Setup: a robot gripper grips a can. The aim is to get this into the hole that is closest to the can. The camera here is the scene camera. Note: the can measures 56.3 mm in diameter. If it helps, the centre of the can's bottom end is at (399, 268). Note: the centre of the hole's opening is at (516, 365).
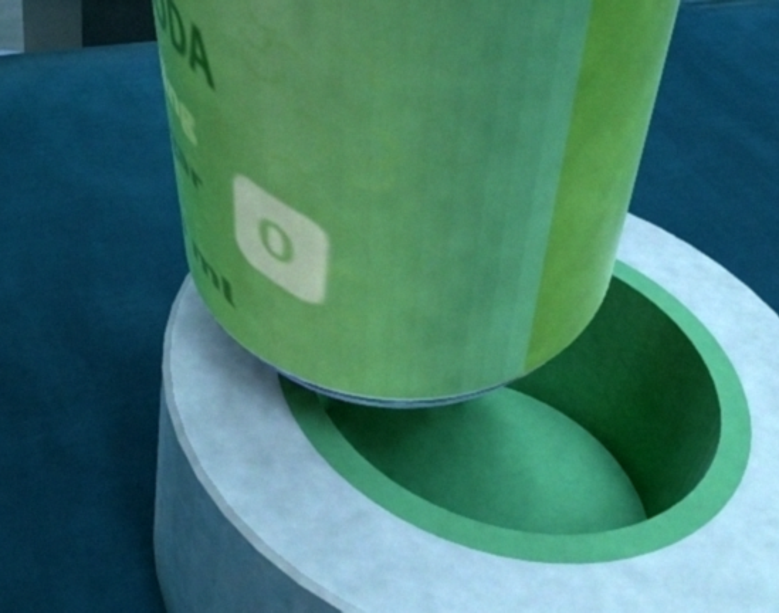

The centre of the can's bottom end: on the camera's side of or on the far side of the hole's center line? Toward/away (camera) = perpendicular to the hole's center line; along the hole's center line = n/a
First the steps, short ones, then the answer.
Bottom at (399, 268), hole at (516, 365)
Gap along the axis ≈ 7.2 mm
Pushed straight in, it lands at (390, 308)
Its miss has a component of 22.0 px away from the camera
Scale that way ≈ 4.67 px/mm
Offset = 22.0 / 4.67 = 4.7 mm
So: Far side
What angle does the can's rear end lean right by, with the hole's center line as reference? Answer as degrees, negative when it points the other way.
-6
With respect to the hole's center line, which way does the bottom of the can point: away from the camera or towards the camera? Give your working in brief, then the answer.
Bottom at (399, 268)
30 mm back along its center line: (409, 90)
If it were straight, that would be at (441, 77)
The difference has a component of 17.6 px towards the camera
At about 4.16 px/mm, that's 17.6 / 4.16 = 4.2 mm
Its rear end leans asin(4.2 / 30) = 8° that way, so its bottom points away from the camera
So: Away
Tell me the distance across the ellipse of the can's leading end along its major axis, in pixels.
367
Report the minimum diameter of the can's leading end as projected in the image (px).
261
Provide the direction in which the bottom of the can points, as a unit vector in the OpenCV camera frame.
[-0.05, 0.68, 0.73]
